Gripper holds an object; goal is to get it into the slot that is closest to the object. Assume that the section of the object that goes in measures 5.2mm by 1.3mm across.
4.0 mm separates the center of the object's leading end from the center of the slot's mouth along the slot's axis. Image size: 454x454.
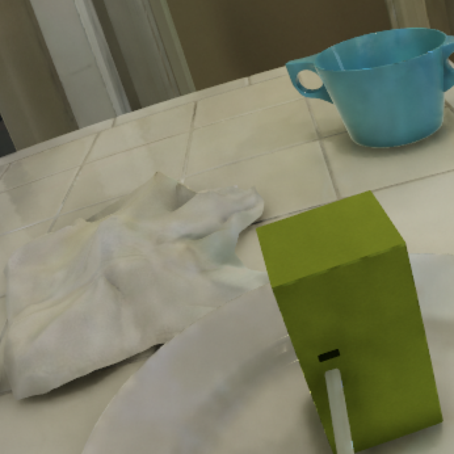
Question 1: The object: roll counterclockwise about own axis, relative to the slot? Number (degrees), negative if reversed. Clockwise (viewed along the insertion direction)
6
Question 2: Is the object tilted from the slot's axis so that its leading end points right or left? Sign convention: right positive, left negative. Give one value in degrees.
9
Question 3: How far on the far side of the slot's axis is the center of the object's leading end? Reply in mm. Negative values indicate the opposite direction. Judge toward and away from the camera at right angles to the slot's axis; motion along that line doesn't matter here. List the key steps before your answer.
Leading end at (332, 370), slot at (328, 355)
Gap along the axis ≈ 4.0 mm
Pushed straight in, it lands at (329, 363)
Its miss has a component of 7.1 px away from the camera
Scale that way ≈ 2.45 px/mm
Offset = 7.1 / 2.45 = 2.9 mm
Final answer: 2.9
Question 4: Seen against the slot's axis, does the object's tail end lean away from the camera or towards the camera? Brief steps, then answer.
Leading end at (332, 370)
20 mm back along its center line: (340, 425)
If it were straight, that would be at (346, 413)
The difference has a component of 11.5 px away from the camera
At about 2.43 px/mm, that's 11.5 / 2.43 = 4.7 mm
Its tail end leans asin(4.7 / 20) = 14° that way, so its leading end points towards the camera
Final answer: Away
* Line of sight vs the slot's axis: 39°
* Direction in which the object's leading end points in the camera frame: [-0.09, -0.73, 0.68]
